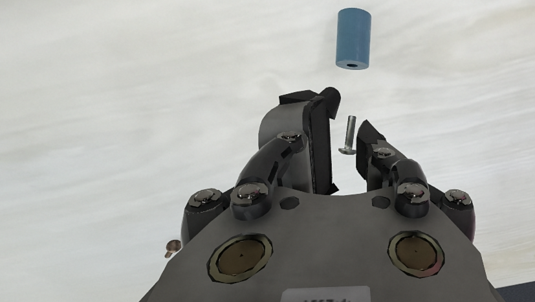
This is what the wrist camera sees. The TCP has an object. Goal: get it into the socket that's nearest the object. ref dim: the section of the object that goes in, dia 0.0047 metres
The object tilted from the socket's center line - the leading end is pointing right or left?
right
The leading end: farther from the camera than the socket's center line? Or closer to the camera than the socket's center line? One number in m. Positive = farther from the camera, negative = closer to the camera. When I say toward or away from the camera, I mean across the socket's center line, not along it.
0.0029
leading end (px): (352, 115)
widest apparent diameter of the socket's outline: 11 px
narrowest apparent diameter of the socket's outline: 3 px
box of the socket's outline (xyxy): [346, 63, 357, 67]
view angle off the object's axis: 85°
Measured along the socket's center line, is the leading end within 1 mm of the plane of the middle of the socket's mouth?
no
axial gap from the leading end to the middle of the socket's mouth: 0.0286 m
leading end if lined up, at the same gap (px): (349, 115)
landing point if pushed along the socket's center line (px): (354, 67)
